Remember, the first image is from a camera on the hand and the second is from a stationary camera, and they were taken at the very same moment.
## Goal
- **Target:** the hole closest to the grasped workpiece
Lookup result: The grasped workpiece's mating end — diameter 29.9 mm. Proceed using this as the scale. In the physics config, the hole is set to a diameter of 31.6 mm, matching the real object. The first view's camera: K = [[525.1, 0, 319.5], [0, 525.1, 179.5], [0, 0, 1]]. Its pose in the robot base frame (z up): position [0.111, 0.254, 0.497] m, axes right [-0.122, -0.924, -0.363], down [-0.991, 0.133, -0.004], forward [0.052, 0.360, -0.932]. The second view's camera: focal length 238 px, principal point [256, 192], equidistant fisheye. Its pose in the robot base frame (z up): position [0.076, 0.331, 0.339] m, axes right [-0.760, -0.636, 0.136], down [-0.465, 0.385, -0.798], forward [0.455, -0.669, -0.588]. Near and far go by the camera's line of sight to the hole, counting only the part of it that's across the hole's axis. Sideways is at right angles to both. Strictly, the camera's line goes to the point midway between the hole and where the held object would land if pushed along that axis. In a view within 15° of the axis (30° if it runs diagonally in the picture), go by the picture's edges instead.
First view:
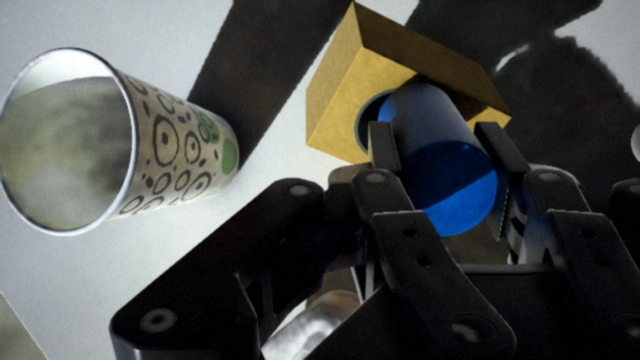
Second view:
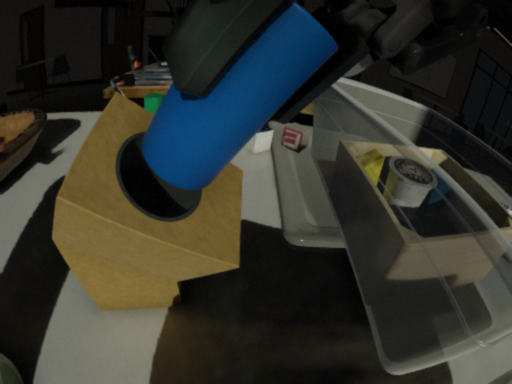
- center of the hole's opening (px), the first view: [397, 127]
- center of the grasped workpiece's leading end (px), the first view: [416, 121]
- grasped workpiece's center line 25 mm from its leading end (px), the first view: [427, 145]
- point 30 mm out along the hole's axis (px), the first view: [410, 172]
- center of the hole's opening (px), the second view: [162, 173]
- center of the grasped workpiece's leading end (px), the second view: [179, 156]
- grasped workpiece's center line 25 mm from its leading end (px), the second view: [218, 103]
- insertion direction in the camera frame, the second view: [-0.73, 0.38, 0.57]
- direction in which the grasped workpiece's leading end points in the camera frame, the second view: [-0.63, 0.55, 0.55]
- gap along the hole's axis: 4 mm
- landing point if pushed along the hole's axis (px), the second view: [174, 161]
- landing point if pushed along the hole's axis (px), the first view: [414, 115]

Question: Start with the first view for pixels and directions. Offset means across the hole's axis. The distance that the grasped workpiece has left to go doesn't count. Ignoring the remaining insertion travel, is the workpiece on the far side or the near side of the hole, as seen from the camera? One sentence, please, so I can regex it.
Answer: It is on the near side.

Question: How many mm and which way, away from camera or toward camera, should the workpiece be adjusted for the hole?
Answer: 3 mm away from the camera.

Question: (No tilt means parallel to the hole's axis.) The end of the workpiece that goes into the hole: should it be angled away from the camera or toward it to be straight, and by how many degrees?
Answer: Toward the camera, 11.3°
